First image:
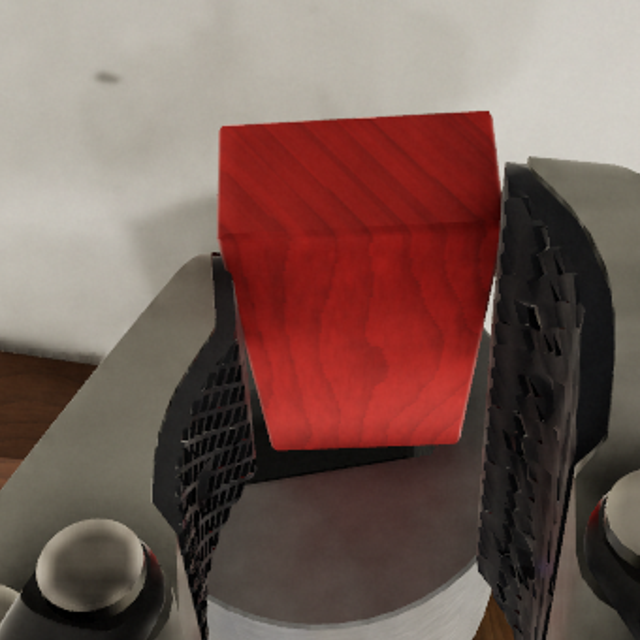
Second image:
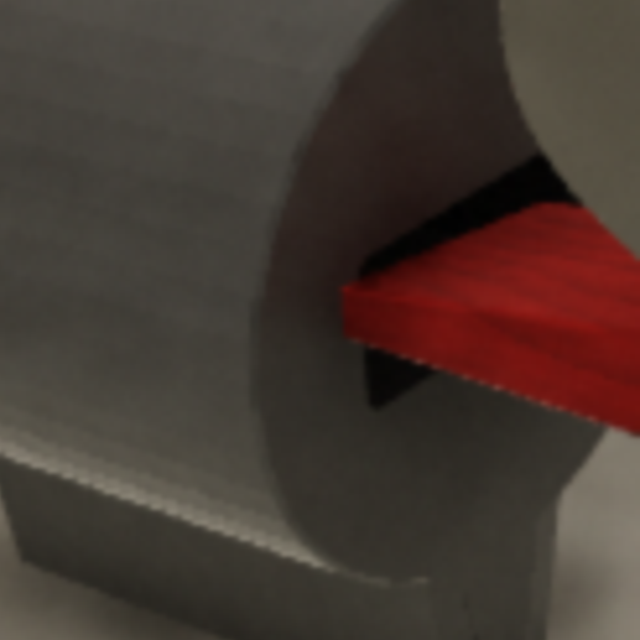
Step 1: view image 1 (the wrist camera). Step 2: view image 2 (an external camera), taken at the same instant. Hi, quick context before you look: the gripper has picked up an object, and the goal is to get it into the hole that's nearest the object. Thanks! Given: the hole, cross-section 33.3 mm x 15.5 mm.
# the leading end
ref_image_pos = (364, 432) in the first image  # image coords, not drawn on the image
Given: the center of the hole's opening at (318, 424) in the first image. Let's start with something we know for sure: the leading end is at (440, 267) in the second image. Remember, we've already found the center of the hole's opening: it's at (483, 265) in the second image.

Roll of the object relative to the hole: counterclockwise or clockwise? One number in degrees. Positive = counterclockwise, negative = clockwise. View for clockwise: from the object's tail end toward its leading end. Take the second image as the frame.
-8
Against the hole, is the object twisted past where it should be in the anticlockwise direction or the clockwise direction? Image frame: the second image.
clockwise
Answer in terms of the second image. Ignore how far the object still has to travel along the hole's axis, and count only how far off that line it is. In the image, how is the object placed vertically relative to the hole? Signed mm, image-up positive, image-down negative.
-1.2 mm
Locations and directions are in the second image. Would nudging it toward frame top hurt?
No
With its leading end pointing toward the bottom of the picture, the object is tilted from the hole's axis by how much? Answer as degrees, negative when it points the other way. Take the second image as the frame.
1
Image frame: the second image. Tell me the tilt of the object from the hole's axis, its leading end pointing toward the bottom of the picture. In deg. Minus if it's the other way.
1
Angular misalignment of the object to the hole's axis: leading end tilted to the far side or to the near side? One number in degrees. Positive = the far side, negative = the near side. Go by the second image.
1
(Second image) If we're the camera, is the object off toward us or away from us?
toward us
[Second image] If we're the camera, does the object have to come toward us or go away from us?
away from us
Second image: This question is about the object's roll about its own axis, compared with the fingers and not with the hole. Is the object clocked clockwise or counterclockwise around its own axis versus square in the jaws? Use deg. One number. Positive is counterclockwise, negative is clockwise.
2
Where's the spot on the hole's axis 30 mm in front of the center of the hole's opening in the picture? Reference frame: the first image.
(307, 329)
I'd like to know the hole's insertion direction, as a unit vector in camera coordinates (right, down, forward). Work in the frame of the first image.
[0.08, 0.50, 0.86]
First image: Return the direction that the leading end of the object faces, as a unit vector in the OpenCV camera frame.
[0.08, 0.47, 0.88]
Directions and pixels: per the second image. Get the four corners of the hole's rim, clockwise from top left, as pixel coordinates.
(357, 262), (596, 117), (602, 267), (368, 415)
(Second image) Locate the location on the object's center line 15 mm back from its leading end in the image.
(580, 300)
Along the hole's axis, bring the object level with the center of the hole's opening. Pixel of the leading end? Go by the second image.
(434, 266)
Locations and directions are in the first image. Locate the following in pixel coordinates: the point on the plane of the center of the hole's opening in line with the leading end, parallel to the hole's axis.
(364, 434)
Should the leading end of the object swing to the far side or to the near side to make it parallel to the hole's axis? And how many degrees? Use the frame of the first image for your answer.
Near side, 2°
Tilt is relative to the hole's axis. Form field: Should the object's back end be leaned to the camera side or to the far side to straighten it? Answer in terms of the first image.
The back end should be leaned 2° to the far side.
